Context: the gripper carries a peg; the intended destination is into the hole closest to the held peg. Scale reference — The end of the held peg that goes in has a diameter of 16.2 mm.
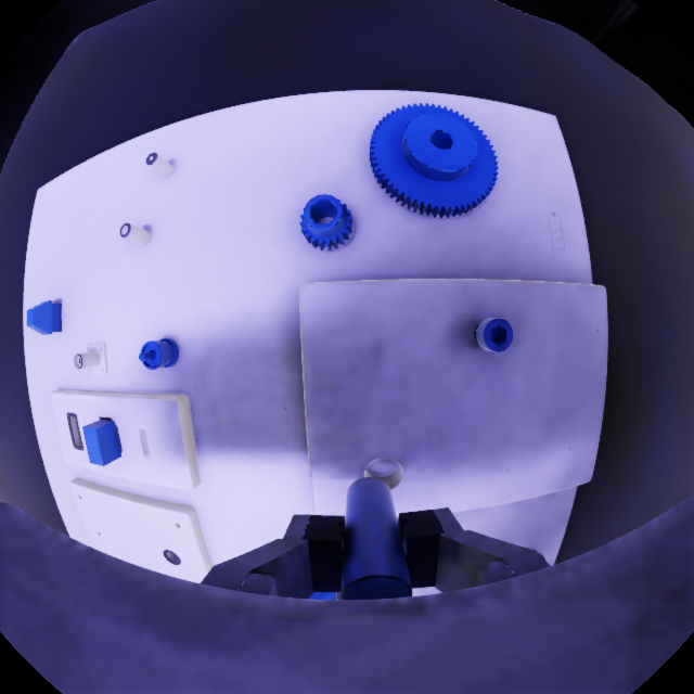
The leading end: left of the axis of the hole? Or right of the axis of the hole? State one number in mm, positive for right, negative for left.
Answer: -7
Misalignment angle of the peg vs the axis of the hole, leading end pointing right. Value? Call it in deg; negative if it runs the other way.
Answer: 0
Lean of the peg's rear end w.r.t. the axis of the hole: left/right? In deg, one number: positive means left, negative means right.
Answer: 0
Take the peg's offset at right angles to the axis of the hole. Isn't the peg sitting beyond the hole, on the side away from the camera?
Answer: No
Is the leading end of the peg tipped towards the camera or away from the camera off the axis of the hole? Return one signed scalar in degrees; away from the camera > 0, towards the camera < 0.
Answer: 0
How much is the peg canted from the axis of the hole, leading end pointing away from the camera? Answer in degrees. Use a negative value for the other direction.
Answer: 0
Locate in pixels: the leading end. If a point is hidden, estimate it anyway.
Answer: (369, 495)
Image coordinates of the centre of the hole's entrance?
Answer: (383, 474)
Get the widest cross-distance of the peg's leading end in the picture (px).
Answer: 45
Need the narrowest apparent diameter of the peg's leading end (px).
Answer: 37
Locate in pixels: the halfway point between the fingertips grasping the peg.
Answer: (371, 531)
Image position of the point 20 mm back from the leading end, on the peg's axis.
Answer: (371, 527)
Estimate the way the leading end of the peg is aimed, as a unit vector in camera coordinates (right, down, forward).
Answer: [0.03, -0.05, 1.00]
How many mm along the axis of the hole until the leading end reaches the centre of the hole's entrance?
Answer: 23 mm
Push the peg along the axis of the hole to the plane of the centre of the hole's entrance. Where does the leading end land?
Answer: (367, 469)
